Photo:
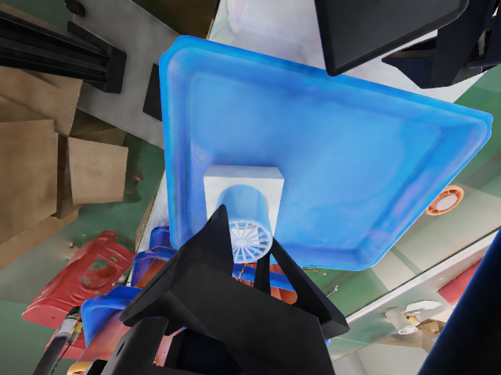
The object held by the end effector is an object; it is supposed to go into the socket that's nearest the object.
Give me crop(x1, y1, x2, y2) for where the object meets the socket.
crop(170, 150, 280, 260)
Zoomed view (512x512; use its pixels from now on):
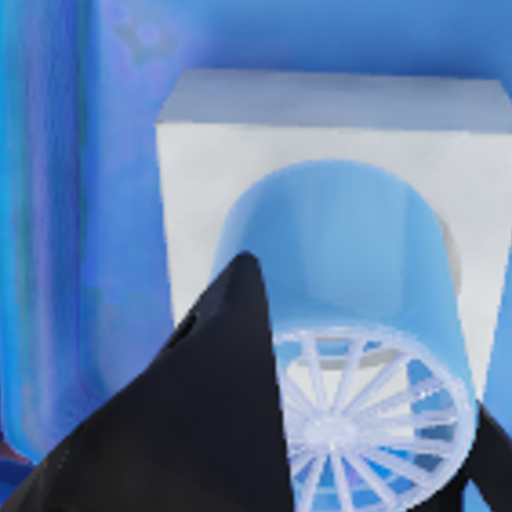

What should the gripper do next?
Shift the object 2.8 mm right and 8.5 mm to the far side. Then guide it straight in.

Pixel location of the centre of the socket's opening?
(343,281)

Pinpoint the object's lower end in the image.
(331,258)

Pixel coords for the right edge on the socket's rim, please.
(462,279)

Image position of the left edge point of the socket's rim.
(222,283)

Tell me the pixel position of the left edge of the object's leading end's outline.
(217,260)

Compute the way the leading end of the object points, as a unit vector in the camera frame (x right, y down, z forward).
[-0.04, -0.48, 0.88]

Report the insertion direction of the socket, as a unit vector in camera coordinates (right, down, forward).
[-0.05, -0.47, 0.88]

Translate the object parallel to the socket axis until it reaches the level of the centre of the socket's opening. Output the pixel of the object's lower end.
(331,254)

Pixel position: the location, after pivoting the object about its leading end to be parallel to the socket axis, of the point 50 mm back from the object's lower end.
(331,415)

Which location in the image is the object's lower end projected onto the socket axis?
(343,286)

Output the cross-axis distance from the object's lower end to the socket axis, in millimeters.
9.0 mm

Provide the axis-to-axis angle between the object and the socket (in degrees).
1 degree
